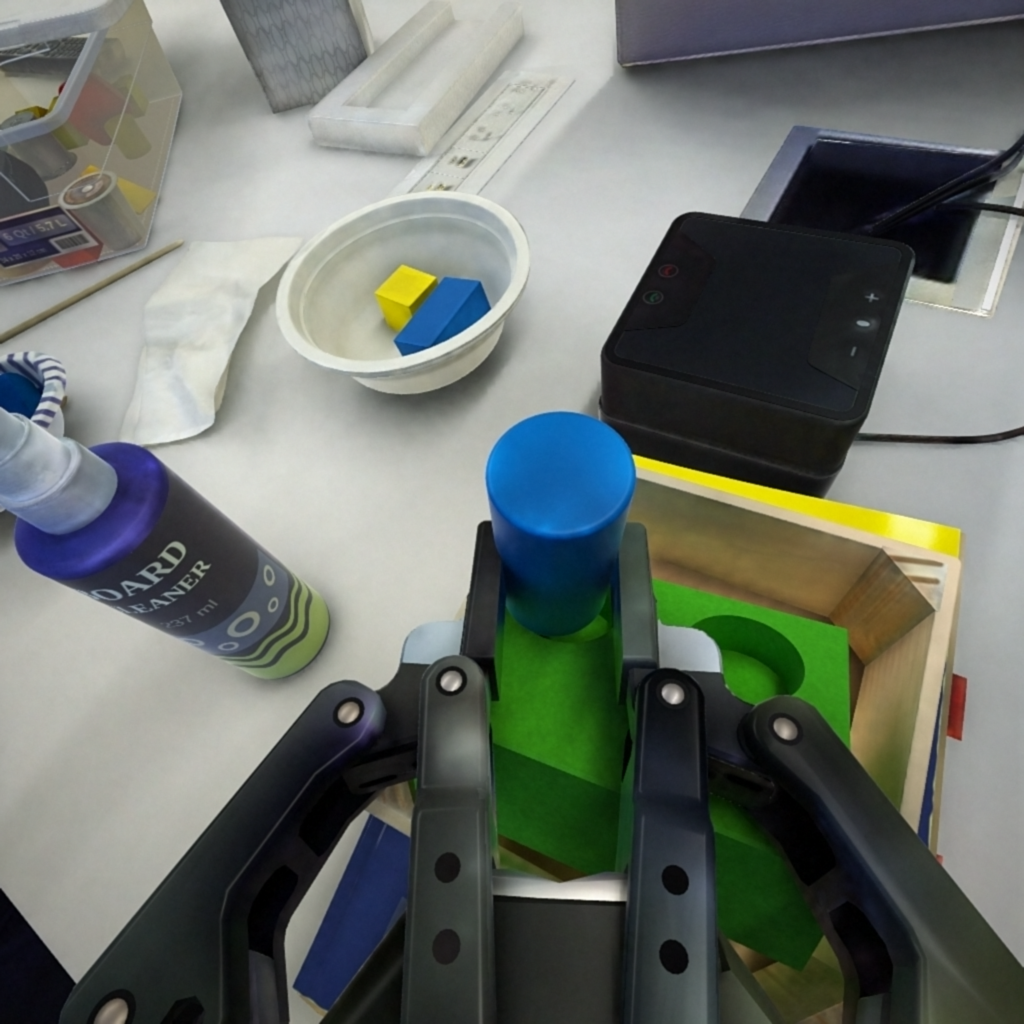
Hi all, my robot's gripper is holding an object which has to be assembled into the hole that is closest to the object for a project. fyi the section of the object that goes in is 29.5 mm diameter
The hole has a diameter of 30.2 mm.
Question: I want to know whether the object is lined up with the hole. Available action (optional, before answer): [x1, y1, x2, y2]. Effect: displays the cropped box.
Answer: [300, 280, 790, 770]
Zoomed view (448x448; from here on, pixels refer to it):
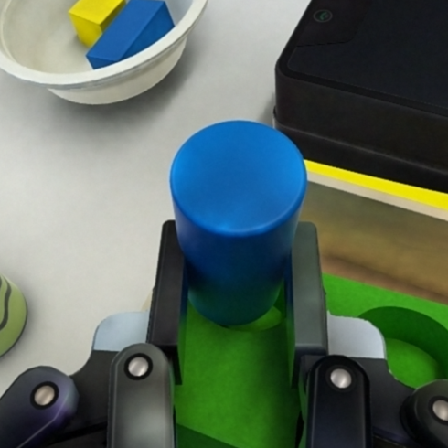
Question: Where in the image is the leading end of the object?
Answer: [232, 280]
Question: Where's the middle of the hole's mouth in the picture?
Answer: [244, 296]
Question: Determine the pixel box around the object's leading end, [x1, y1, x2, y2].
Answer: [185, 237, 280, 327]
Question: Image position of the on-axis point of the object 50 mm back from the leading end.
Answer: [236, 195]
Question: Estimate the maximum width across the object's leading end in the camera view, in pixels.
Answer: 95 px
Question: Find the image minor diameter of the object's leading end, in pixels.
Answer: 89 px
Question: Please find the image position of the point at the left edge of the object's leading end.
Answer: [184, 277]
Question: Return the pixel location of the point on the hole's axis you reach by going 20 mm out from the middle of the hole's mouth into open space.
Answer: [247, 244]
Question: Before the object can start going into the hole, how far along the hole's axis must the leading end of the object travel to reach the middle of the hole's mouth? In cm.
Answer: 0.68 cm
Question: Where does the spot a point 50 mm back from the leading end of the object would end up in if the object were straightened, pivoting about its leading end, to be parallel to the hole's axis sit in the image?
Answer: [238, 129]
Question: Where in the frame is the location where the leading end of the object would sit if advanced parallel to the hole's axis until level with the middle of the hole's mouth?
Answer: [231, 297]
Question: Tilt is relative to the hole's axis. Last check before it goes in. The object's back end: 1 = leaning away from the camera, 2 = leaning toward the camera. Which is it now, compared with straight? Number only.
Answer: 2
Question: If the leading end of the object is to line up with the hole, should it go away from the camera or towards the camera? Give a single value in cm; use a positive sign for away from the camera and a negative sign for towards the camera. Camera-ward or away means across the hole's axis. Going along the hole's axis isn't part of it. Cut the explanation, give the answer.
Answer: 0.07
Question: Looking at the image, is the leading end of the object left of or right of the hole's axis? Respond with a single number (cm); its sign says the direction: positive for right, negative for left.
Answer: -0.41
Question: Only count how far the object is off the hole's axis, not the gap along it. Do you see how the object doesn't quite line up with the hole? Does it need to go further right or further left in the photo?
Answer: It needs to go further right.
